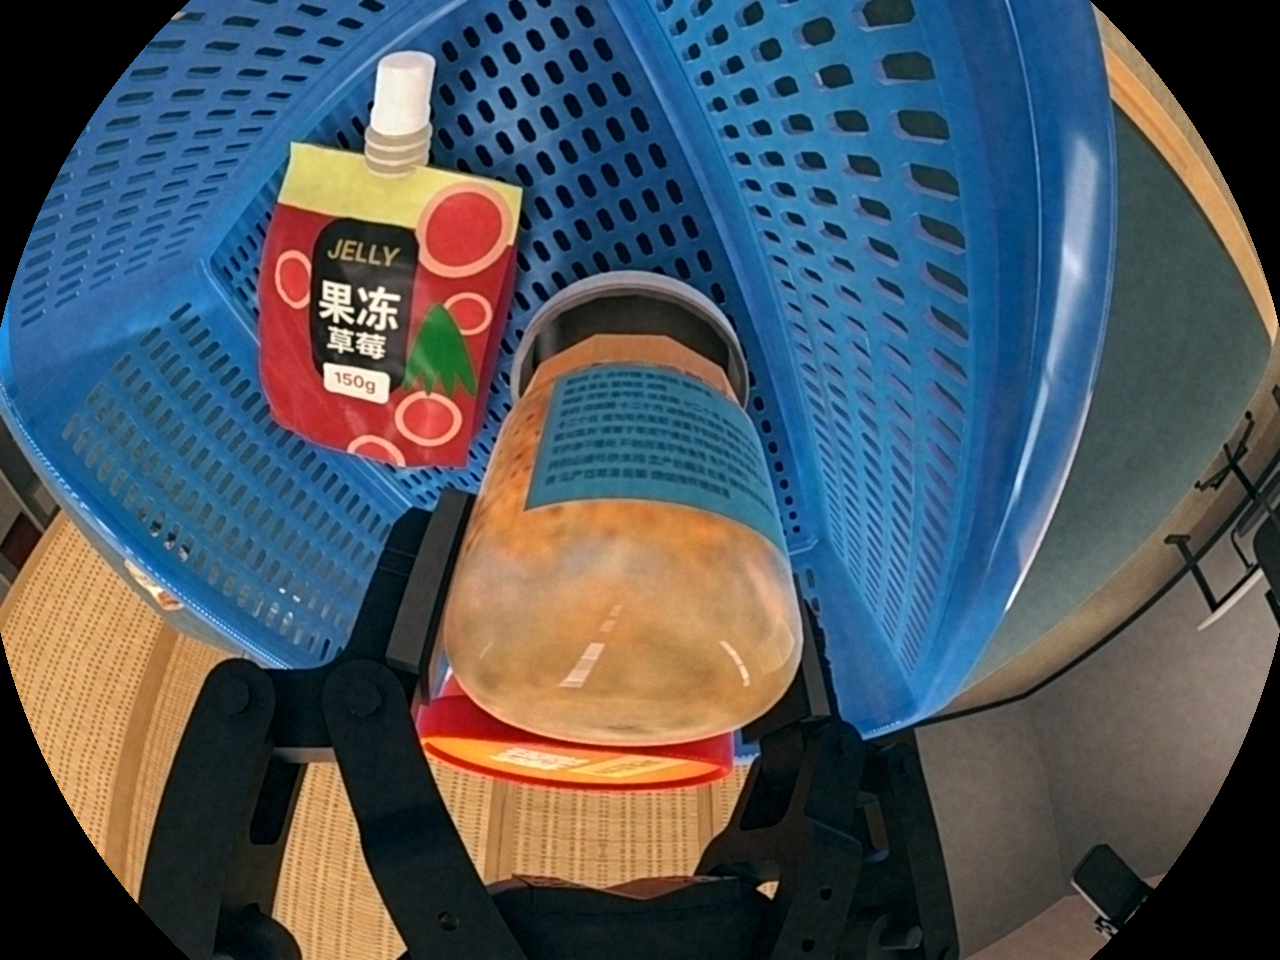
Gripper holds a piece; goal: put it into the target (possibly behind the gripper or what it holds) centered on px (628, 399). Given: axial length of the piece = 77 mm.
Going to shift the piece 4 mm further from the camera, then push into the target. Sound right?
No. That move goes the wrong way. Shift the piece 4 mm nearer to the camera. Then push it straight in.
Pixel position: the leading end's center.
(629, 433)
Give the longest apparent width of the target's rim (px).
222 px
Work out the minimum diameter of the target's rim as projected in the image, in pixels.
183 px
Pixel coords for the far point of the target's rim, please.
(625, 478)
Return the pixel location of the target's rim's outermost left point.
(518, 395)
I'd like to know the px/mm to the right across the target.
3.5
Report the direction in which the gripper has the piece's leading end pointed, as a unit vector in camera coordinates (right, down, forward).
[0.01, -0.72, 0.69]
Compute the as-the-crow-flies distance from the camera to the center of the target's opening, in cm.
13.1 cm
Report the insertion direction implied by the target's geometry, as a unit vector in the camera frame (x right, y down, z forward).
[0.01, -0.71, 0.71]
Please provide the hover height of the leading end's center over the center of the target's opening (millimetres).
11 mm
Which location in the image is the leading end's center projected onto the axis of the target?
(627, 421)
